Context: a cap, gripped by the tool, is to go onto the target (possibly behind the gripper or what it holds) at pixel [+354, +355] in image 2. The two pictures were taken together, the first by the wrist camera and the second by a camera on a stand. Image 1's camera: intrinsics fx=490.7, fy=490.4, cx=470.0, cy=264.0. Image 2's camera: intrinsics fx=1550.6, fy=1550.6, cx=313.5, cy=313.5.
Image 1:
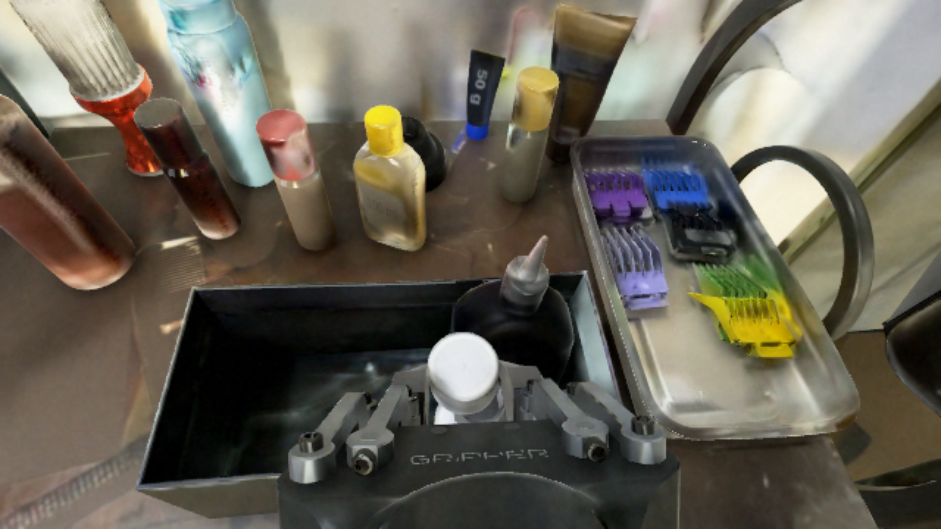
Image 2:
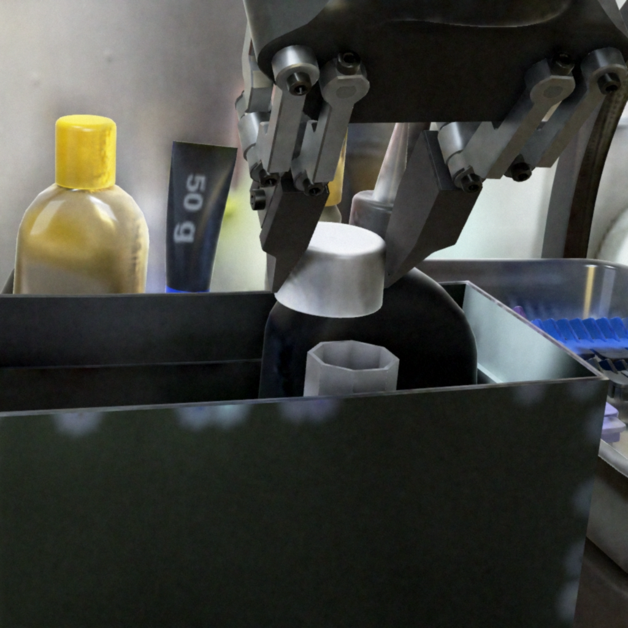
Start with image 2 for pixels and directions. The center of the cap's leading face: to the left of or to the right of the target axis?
Left
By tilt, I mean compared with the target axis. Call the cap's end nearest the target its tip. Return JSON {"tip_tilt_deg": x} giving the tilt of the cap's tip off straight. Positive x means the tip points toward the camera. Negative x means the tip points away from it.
{"tip_tilt_deg": -2}
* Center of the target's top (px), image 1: x=479, y=397
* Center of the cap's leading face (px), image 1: x=463, y=380
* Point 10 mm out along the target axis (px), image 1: x=481, y=390
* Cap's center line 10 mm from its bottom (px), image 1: x=464, y=373
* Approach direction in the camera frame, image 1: [-0.06, 0.56, 0.82]
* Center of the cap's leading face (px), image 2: x=328, y=299
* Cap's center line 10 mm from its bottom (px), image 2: x=331, y=266
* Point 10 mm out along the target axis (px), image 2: x=357, y=324
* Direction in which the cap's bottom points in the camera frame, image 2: [-0.08, 0.93, 0.35]
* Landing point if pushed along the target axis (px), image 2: x=323, y=353
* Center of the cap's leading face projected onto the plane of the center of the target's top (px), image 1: x=461, y=393
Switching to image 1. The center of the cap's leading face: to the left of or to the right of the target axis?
Left
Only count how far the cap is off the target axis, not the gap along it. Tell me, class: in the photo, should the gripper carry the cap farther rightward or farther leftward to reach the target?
It should carry it farther rightward.
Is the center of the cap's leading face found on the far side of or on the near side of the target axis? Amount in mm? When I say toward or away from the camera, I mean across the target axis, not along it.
0.6 mm to the far side
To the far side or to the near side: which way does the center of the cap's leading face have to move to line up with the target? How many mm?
0.6 mm to the near side
